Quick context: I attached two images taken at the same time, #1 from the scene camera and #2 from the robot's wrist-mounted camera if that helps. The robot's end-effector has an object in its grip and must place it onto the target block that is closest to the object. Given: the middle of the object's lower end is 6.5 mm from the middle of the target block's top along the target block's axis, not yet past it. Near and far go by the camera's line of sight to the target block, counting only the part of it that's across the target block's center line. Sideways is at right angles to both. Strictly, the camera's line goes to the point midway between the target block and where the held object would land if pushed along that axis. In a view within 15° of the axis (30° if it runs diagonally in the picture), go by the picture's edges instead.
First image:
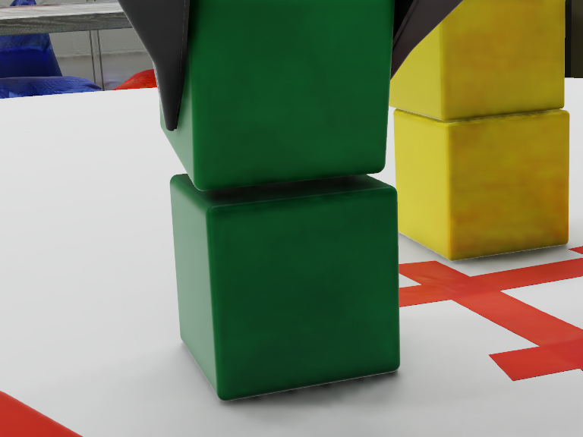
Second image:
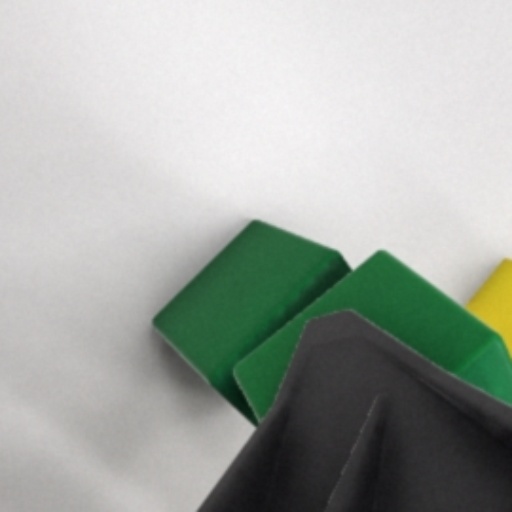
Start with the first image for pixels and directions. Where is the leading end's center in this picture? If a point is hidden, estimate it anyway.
[267, 151]

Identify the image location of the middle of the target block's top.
[276, 178]

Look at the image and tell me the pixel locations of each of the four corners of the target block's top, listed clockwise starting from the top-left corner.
[168, 173], [332, 155], [398, 185], [208, 207]

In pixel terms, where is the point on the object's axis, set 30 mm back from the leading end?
[267, 42]

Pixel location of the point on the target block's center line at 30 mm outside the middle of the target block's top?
[270, 65]

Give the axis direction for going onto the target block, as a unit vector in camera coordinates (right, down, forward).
[0.05, 0.97, 0.23]

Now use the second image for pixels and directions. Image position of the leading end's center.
[349, 363]

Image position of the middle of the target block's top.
[323, 370]

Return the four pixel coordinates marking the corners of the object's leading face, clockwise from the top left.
[228, 366], [380, 244], [447, 359], [322, 462]

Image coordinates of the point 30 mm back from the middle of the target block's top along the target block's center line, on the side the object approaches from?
[390, 416]

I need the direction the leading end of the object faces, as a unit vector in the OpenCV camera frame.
[-0.38, -0.39, 0.84]

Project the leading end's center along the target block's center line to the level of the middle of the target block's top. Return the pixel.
[335, 355]

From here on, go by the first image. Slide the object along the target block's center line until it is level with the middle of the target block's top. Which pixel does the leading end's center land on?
[268, 175]

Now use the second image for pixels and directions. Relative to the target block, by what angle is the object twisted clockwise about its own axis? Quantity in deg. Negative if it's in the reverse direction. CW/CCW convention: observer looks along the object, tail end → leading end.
0.9

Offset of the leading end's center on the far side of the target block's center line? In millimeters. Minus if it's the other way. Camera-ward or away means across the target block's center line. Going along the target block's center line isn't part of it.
0.6

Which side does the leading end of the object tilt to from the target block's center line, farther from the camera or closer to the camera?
Farther

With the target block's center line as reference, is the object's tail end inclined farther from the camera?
No

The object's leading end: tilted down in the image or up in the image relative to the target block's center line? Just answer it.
Up

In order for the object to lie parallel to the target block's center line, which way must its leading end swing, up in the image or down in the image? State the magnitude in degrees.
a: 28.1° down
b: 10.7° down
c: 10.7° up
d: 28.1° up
b

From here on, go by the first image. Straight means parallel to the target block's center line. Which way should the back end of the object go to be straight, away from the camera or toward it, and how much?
Away from the camera, 10.4 degrees.

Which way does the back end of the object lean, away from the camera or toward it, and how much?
Toward the camera, 10.4 degrees.

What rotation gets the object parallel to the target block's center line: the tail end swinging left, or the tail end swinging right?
Left

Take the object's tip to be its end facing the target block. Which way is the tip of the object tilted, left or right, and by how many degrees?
Left, 3.4 degrees
